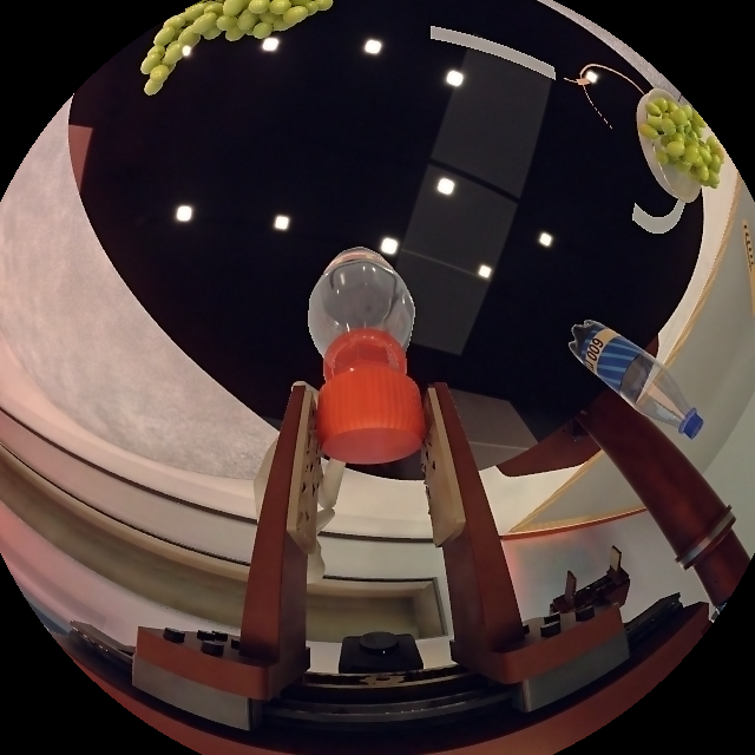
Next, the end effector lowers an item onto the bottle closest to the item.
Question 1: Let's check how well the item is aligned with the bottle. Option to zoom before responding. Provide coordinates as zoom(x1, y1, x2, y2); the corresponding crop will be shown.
zoom(260, 310, 440, 490)
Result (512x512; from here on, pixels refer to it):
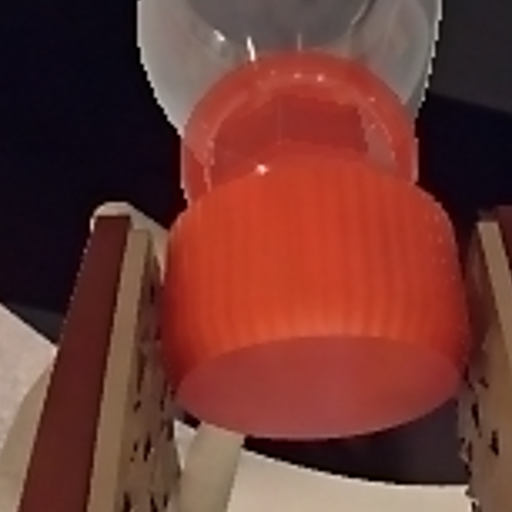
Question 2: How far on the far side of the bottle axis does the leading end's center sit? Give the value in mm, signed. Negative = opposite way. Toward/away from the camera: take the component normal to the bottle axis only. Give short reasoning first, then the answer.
Leading end at (310, 252), bottle at (304, 234)
Gap along the axis ≈ 7.7 mm
Pushed straight on, it lands at (307, 213)
Its miss has a component of 20.8 px nearer to the camera
Scale that way ≈ 7.42 px/mm
Offset = 20.8 / 7.42 = 2.8 mm
Answer: -2.8
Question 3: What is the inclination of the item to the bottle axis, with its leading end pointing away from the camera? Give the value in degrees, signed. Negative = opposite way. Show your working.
If it were straight, the item would be seen about 34° from end-on
It's seen about 59° from end-on
Its tail end leans 59 - 34 = 25° further from the camera, so its leading end points nearer to the camera
Answer: -25
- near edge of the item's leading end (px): (301, 165)
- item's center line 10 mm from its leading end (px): (315, 338)
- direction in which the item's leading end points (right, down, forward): [-0.07, -0.81, 0.58]
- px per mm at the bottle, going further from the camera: 7.3
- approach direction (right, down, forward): [-0.07, -0.50, 0.86]
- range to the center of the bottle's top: 9.4 cm
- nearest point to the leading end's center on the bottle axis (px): (308, 274)
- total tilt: 25°
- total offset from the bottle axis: 2.8 mm
